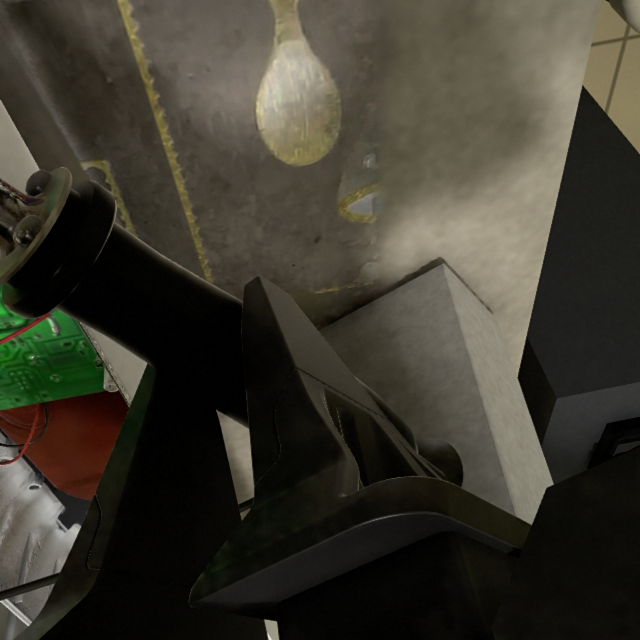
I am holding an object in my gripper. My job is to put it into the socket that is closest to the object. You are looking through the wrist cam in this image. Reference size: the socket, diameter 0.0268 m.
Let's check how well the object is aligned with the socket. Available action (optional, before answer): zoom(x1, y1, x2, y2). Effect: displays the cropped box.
zoom(310, 330, 620, 640)
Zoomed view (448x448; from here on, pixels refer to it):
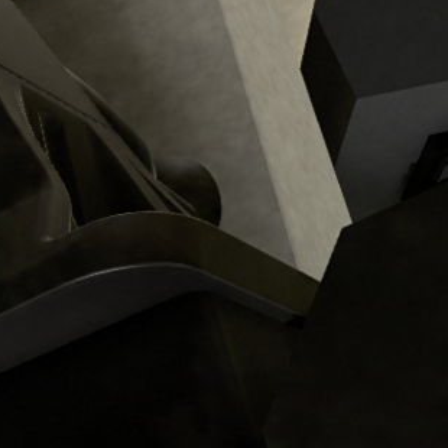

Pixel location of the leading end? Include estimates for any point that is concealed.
[181, 220]

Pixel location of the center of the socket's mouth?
[166, 213]

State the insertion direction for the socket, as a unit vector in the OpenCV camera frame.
[0.60, 0.45, 0.66]

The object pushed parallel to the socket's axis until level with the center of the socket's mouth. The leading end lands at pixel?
[221, 243]

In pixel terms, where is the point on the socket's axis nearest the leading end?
[125, 189]

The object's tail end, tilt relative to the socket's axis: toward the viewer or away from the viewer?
Away

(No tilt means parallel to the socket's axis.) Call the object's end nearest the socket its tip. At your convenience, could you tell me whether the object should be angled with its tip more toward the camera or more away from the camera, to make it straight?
Away

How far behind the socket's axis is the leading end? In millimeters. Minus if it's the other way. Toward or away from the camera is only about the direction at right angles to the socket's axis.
-15

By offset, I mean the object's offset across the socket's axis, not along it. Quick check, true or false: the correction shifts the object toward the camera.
False

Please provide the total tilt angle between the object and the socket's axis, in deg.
4
